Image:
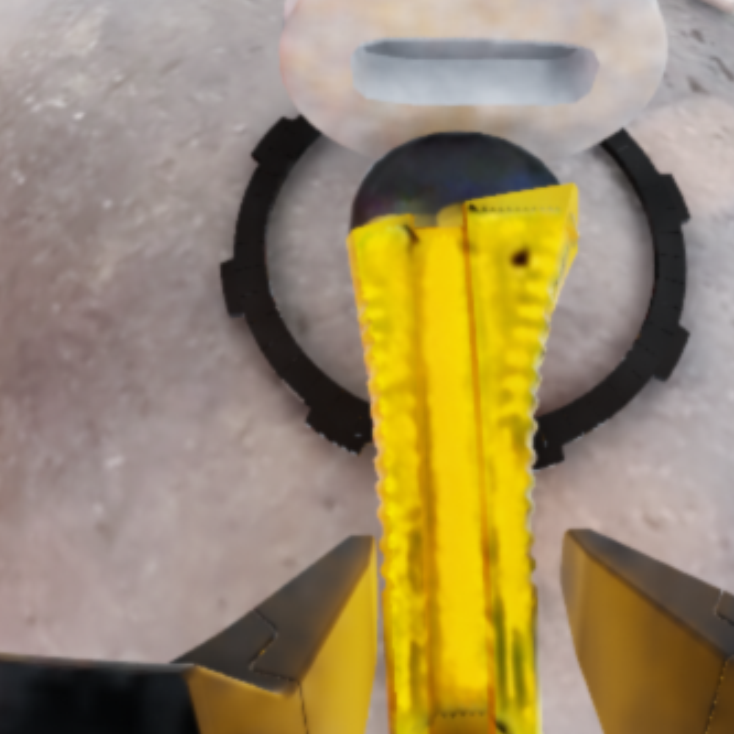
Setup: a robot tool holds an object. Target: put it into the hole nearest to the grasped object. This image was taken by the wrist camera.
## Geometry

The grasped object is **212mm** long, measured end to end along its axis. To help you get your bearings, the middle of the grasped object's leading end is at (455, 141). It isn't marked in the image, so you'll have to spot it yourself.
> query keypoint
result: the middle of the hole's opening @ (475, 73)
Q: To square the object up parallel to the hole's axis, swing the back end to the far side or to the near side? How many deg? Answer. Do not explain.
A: far side, 4°
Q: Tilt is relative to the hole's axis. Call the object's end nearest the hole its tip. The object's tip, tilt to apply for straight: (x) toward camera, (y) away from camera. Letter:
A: x
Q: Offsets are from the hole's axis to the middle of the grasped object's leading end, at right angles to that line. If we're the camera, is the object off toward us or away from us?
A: away from us
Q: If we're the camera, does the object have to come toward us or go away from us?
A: toward us
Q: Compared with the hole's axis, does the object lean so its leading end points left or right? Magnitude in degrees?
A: left, 1°
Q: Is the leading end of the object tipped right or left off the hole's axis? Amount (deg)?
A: left, 1°
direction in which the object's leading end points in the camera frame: [-0.03, -0.97, 0.23]
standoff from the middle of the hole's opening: 0.5 mm
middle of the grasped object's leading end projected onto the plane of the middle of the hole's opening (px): (455, 139)
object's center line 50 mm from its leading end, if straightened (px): (465, 376)
